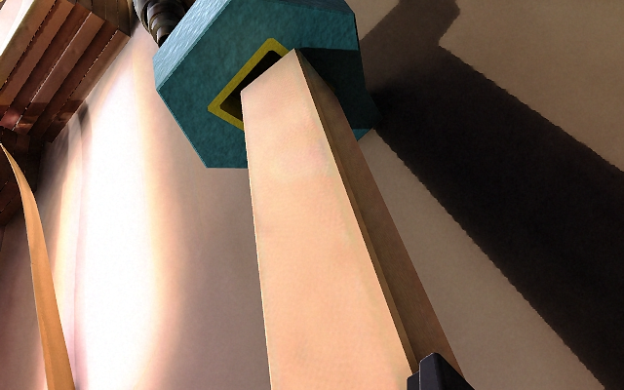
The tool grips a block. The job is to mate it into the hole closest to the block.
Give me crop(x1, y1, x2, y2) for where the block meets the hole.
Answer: crop(30, 0, 390, 360)
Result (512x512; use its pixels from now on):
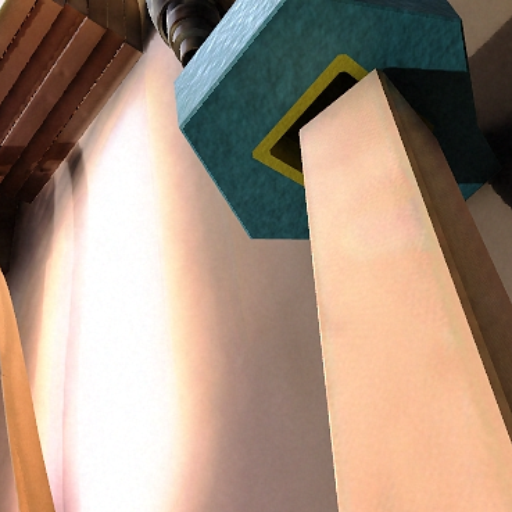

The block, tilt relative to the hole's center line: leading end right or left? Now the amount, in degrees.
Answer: 4° right

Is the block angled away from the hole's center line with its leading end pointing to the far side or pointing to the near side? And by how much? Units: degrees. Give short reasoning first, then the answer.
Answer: Leading end at (369, 135)
50 mm back along its center line: (394, 222)
If it were straight, that would be at (415, 238)
The difference has a component of 20.3 px to the near side
At about 2.46 px/mm, that's 20.3 / 2.46 = 8.3 mm
Its tail end leans asin(8.3 / 50) = 10° that way, so its leading end points to the far side
=> 10° to the far side

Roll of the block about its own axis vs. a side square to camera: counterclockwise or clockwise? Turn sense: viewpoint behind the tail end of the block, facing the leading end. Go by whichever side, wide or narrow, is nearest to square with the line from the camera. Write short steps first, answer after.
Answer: Across its leading end, its midline runs from (330, 165) to (409, 104)
Square to the camera, that would run from (321, 149) to (417, 121)
So it's rolled about 24° counterclockwise
=> Counterclockwise

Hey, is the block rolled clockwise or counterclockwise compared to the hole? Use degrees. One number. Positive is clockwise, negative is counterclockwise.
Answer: 9

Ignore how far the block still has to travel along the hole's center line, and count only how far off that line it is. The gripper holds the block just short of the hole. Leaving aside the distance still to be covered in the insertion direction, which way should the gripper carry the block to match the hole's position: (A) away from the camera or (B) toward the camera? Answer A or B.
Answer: A

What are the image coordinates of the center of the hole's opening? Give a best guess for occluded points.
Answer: (346, 141)

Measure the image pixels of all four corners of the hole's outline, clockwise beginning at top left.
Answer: (342, 68), (421, 130), (349, 200), (267, 152)

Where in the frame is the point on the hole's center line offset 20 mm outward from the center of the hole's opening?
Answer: (360, 177)

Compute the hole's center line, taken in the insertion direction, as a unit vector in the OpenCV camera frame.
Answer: [-0.29, -0.72, 0.63]

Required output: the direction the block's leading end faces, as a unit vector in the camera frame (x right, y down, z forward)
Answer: [-0.17, -0.65, 0.74]

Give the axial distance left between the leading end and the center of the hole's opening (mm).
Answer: 3.7

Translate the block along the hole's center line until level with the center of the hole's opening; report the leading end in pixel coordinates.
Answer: (366, 129)

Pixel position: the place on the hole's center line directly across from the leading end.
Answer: (348, 147)

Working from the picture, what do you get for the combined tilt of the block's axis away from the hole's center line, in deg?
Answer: 10
